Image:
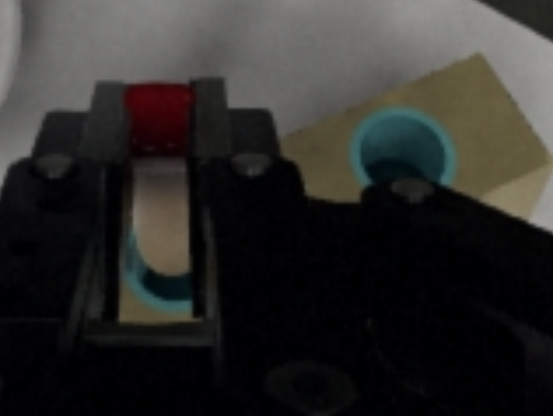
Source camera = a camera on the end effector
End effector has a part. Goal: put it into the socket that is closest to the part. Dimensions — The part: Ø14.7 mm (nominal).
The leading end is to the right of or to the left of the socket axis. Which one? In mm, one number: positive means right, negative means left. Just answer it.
-0.3

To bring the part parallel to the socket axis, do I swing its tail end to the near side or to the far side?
Far side

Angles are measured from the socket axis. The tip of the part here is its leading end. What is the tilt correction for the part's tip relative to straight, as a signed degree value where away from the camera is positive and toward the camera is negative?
-9.1°

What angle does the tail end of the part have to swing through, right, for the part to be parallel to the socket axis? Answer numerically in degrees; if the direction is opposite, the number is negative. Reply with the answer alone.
-0.6

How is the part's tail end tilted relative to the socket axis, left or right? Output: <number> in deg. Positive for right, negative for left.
0.6

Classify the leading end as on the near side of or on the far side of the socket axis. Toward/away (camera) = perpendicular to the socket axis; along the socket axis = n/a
Far side
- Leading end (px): x=172, y=238
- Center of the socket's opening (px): x=176, y=256
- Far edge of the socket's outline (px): x=169, y=213
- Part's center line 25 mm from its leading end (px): x=169, y=210
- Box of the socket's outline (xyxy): [132, 212, 220, 301]
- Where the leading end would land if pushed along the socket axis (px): x=173, y=248
